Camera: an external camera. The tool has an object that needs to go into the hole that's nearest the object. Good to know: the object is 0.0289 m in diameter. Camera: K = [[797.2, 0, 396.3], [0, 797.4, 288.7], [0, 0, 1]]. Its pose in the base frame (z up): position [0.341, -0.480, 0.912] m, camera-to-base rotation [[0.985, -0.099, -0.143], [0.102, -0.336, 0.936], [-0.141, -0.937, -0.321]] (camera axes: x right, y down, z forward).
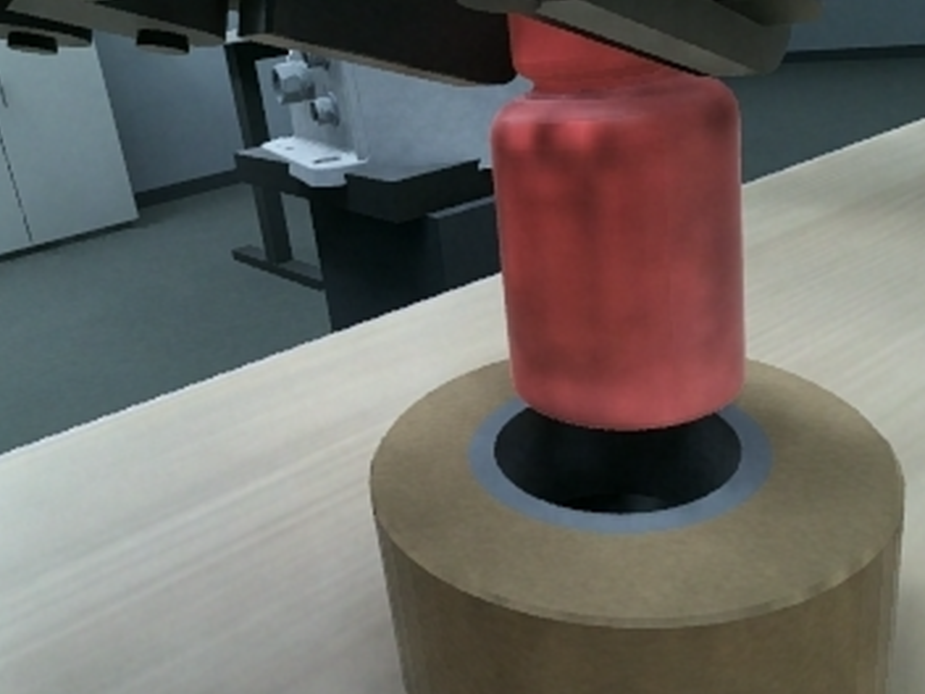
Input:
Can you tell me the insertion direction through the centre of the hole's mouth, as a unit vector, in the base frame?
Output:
[0.00, 0.00, -1.00]
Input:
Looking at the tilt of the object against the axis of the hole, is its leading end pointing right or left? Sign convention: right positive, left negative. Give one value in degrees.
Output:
+0.3
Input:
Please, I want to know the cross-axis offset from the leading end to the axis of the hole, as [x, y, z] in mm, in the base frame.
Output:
[-2.3, -2.7, 0.0]
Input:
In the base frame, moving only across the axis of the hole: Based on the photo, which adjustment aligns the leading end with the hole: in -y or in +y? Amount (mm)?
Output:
-y, 2.7 mm
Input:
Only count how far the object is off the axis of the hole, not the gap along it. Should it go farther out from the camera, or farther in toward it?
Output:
Farther in toward the camera, 3.0 mm.
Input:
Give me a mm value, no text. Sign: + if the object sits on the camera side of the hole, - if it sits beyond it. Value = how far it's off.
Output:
-3.0
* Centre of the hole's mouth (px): (612, 442)
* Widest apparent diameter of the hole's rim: 247 px
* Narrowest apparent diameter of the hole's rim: 126 px
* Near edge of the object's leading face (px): (628, 433)
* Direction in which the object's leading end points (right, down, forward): [0.14, 0.94, 0.31]
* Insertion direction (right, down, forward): [0.14, 0.94, 0.32]
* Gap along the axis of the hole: 7.9 mm
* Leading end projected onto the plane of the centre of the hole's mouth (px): (627, 430)
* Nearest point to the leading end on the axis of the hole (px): (609, 388)
